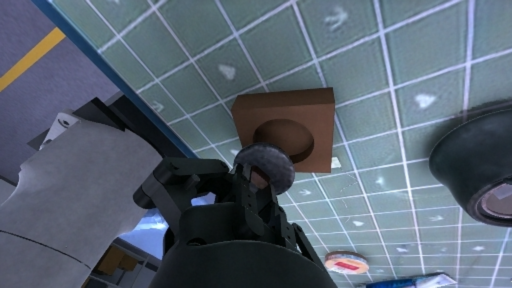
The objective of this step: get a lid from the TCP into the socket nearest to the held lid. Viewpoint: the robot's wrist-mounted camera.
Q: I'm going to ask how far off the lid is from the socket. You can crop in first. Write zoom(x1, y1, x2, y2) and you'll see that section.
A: zoom(180, 70, 340, 230)
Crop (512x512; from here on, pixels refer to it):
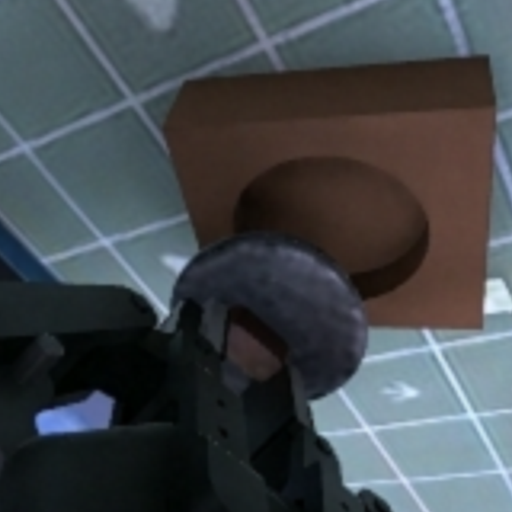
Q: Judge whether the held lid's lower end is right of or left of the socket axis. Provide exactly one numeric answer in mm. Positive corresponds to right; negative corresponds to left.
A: -12.8
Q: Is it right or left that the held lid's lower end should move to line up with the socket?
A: right
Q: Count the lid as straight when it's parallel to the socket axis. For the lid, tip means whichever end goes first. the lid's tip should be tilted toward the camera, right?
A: yes
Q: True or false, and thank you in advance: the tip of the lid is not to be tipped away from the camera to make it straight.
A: True
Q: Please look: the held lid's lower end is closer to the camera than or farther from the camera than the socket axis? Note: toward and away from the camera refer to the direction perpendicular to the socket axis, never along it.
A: farther
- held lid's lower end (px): (274, 303)
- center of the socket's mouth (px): (328, 236)
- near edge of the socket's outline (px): (344, 157)
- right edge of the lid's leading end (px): (356, 322)
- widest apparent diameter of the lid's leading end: 166 px
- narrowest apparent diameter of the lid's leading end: 133 px
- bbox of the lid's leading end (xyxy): [195, 230, 357, 368]
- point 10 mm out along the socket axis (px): (325, 258)
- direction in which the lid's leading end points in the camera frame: [0.25, -0.48, 0.84]
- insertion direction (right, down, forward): [0.18, -0.67, 0.72]
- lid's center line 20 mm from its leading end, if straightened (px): (264, 354)
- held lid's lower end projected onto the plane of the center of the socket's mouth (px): (281, 268)
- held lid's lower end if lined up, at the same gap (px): (323, 271)
